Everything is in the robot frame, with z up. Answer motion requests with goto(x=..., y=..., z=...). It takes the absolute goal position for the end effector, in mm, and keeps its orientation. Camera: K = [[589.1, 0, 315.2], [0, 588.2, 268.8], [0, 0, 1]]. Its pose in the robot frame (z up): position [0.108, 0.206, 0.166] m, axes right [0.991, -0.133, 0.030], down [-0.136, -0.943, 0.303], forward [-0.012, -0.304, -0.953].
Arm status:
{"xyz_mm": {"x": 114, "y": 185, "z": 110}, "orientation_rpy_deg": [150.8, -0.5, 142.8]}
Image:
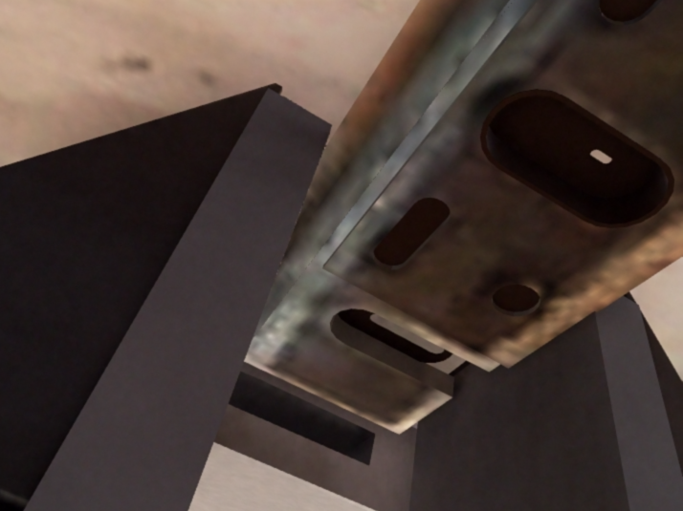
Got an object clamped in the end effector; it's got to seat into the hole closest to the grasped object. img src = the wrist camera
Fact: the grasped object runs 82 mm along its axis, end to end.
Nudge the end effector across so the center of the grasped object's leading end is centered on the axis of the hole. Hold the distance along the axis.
goto(x=116, y=185, z=108)
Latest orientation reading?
[150.8, -0.5, 142.8]
